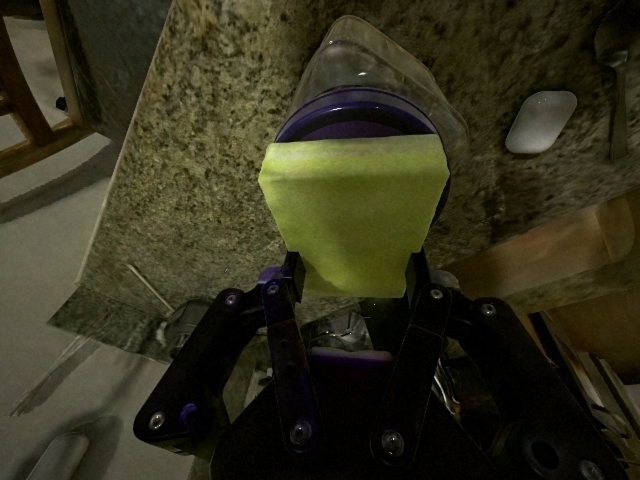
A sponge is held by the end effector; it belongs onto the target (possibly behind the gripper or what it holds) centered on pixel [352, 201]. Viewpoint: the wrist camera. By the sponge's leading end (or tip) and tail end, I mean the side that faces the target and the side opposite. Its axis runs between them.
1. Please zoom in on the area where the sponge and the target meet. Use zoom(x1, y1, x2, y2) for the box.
zoom(170, 40, 520, 390)
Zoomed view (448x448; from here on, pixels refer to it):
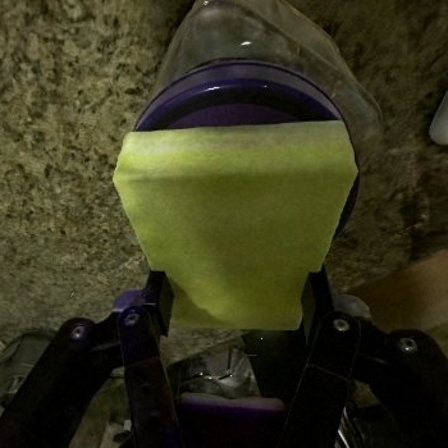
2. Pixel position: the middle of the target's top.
(233, 207)
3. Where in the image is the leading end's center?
(233, 236)
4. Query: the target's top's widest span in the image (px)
239
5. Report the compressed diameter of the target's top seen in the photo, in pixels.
196
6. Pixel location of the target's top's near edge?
(238, 83)
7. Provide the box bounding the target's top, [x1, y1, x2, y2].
[120, 84, 358, 281]
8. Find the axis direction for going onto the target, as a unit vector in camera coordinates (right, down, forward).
[0.11, -0.71, 0.69]
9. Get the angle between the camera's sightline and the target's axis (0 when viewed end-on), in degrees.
37
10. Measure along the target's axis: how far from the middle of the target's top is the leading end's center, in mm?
20 mm
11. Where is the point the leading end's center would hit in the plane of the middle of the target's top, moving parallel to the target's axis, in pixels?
(234, 209)
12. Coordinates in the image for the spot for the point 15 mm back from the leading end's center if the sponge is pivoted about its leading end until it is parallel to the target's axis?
(232, 260)
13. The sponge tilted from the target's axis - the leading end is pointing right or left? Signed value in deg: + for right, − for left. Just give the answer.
-1
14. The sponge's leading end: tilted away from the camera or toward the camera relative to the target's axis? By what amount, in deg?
11° toward
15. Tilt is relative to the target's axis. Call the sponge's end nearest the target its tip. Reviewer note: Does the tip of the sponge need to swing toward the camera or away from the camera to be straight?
The tip needs to swing 11° away from the camera.
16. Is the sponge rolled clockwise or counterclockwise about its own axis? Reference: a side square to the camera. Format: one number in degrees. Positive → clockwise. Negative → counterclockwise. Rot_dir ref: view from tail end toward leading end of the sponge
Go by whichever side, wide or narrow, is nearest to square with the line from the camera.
-2
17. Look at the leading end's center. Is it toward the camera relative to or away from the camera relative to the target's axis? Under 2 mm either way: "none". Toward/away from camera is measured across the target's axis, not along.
none
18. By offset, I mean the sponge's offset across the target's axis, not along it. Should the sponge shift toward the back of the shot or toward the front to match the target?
Toward the front
